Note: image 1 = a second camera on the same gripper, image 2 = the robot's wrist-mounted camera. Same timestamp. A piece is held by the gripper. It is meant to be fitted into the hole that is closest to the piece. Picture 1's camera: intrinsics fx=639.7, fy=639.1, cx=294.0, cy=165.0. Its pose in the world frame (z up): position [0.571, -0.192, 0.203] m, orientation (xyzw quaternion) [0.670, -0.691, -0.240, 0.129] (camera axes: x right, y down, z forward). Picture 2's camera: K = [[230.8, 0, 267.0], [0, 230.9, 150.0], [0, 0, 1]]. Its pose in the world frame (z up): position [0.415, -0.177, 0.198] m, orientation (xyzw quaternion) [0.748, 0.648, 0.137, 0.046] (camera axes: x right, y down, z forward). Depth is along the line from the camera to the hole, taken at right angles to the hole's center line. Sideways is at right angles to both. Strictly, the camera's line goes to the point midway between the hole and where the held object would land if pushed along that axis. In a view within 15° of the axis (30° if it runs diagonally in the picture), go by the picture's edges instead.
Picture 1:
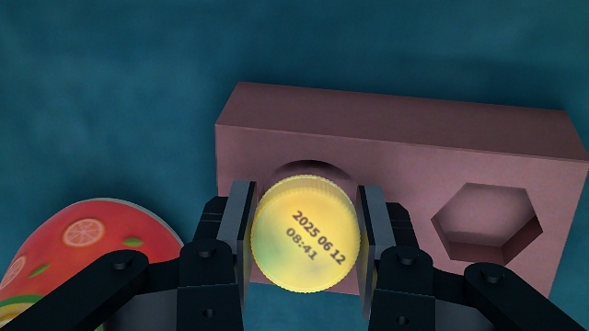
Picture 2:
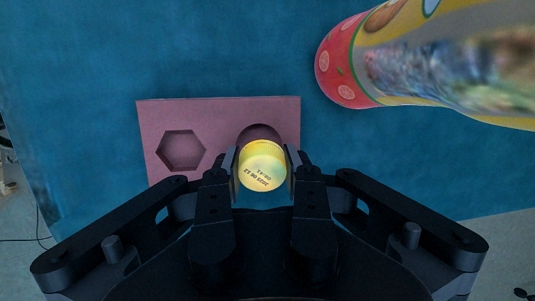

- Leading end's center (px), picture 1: (305, 225)
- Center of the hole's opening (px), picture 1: (311, 206)
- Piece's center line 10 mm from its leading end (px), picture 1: (305, 235)
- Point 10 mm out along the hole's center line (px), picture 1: (307, 224)
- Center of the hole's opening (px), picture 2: (259, 146)
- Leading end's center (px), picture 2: (261, 158)
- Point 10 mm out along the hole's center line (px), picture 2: (260, 150)
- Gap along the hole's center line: 16.3 mm
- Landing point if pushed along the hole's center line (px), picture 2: (259, 152)
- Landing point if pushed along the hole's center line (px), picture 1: (312, 195)

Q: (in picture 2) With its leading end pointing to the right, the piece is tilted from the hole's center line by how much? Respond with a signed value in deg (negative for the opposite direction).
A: +13

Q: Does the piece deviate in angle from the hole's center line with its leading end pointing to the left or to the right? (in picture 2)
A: Right

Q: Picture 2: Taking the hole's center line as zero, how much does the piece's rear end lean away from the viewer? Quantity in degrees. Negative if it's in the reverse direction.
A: +17

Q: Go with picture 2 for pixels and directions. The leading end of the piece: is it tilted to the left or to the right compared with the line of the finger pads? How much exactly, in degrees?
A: 0°

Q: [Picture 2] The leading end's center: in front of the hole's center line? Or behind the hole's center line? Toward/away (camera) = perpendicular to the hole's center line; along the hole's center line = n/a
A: Behind

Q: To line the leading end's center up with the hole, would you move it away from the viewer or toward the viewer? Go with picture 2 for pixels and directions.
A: Toward

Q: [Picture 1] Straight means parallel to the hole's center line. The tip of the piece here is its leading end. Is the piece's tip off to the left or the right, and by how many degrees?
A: The left, 3°

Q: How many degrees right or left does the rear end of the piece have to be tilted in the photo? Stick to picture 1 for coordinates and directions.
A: 3° left.
